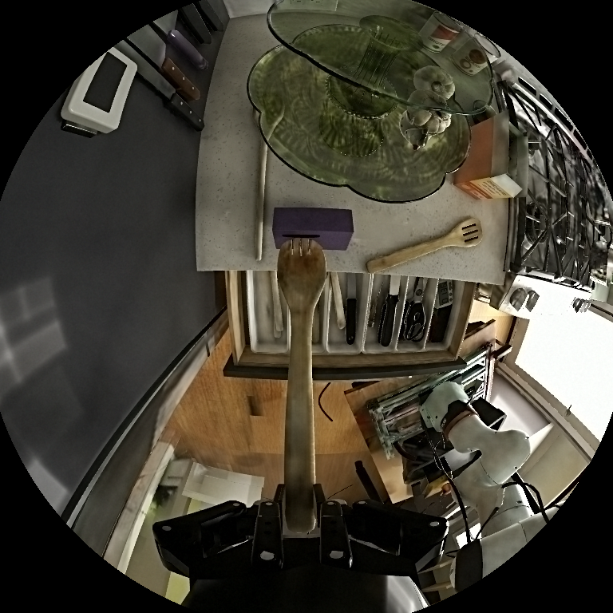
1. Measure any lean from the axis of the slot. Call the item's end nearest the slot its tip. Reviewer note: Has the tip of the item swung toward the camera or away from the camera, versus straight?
The tip has swung 18.5° away from the camera.
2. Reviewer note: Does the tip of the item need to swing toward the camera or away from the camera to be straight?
The tip needs to swing 18.5° toward the camera.
